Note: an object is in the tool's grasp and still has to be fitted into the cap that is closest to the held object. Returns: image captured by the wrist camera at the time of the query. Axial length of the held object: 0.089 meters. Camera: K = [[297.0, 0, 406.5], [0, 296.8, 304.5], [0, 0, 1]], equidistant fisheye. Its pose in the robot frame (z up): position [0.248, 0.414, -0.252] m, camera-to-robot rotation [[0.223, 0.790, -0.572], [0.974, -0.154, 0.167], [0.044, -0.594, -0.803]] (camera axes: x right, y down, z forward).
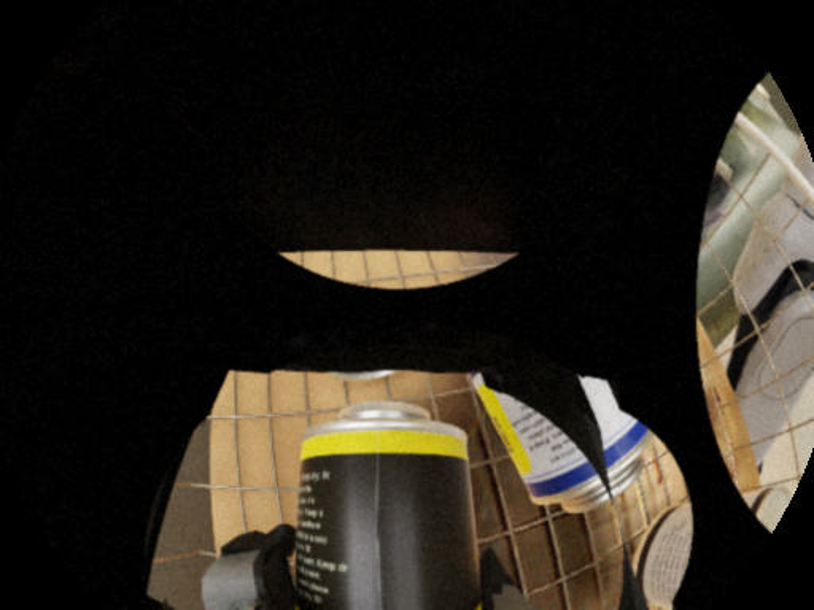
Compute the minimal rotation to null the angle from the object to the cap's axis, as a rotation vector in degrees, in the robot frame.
[1, 8, 11]

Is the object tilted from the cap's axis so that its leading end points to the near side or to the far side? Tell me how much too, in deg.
8° to the far side

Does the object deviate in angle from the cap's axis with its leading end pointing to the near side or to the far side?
Far side

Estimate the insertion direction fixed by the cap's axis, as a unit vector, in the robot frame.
[-1.00, 0.00, 0.05]

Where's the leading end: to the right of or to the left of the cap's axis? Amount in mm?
0.4 mm right

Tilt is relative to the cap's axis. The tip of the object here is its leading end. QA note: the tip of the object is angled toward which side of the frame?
Right
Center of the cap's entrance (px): [371, 362]
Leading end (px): [383, 418]
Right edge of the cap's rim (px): [417, 353]
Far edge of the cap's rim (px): [374, 377]
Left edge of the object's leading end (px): [338, 418]
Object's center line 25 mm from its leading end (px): [384, 475]
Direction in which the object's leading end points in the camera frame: [-0.04, -0.75, 0.66]
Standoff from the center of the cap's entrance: 27.2 mm
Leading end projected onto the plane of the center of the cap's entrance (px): [372, 362]
